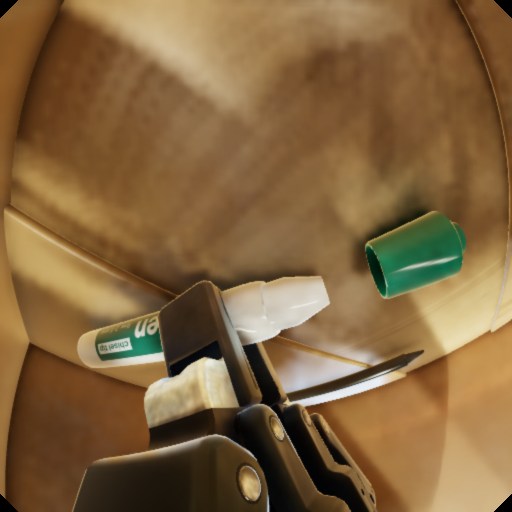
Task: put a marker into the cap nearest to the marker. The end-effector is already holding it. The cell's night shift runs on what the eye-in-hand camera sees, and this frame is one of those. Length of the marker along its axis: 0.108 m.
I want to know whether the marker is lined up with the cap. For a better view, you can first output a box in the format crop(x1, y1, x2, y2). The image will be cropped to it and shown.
crop(200, 160, 440, 400)
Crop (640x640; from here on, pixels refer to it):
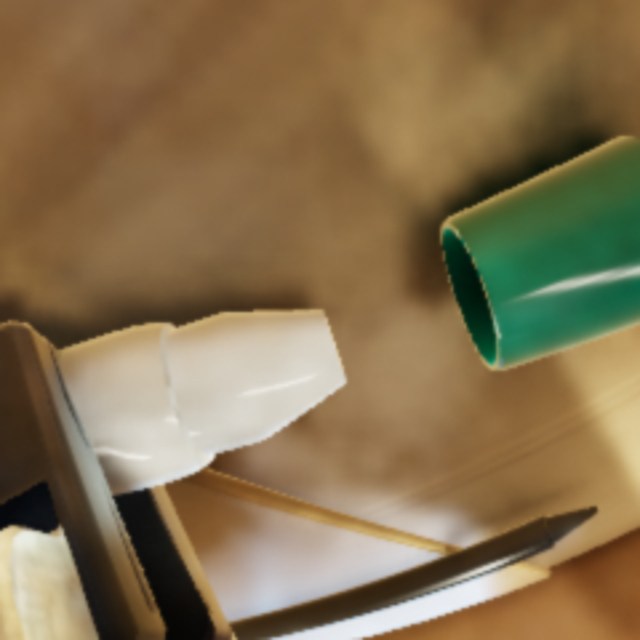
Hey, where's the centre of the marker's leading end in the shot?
[335, 346]
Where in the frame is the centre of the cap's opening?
[469, 296]
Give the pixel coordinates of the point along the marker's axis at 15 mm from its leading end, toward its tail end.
[202, 389]
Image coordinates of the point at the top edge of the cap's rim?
[444, 228]
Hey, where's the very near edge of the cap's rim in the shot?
[484, 290]
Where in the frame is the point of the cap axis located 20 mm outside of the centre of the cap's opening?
[284, 361]
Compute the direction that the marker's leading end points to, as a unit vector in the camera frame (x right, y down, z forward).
[0.91, -0.33, -0.24]
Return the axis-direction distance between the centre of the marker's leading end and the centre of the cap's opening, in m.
0.015
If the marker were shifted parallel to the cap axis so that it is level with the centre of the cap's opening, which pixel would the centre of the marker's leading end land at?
[464, 299]
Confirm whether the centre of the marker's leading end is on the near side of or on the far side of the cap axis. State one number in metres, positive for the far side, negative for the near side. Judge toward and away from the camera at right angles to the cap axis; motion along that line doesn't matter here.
0.003
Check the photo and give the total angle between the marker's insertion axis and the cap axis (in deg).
0
